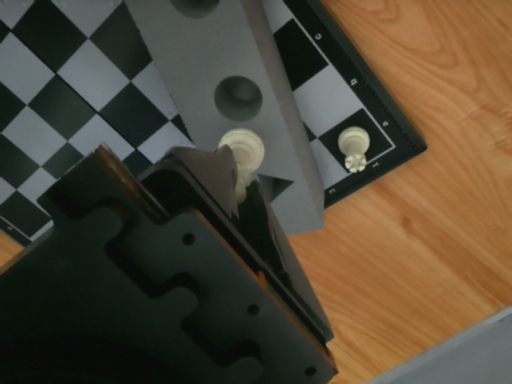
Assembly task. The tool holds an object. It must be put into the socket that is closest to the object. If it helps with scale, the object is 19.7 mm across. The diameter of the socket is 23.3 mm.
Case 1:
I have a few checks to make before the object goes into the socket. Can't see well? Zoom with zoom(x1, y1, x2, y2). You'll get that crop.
zoom(160, 0, 340, 180)
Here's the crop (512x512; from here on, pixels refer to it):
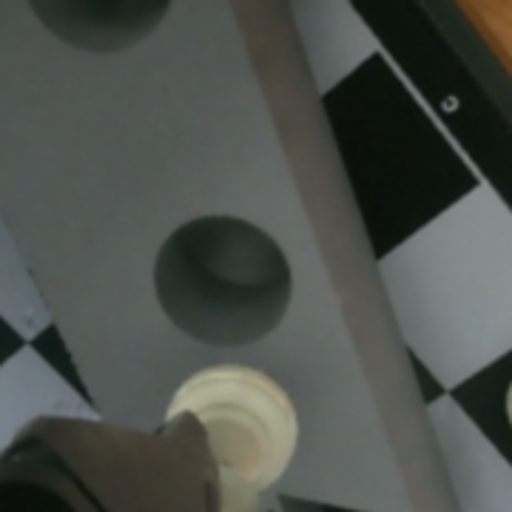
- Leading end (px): (232, 424)
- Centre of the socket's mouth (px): (222, 282)
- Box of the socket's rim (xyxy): [153, 215, 291, 346]
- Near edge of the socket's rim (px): (243, 219)
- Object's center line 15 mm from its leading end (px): (219, 468)
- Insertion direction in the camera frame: [0.13, -0.56, 0.82]
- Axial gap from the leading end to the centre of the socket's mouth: 30.4 mm
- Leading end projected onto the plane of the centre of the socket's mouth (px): (259, 337)
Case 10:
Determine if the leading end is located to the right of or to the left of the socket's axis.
Right
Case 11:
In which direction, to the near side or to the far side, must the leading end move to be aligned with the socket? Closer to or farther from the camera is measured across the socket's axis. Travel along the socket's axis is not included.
Near side
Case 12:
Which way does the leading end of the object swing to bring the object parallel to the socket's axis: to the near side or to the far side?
Near side
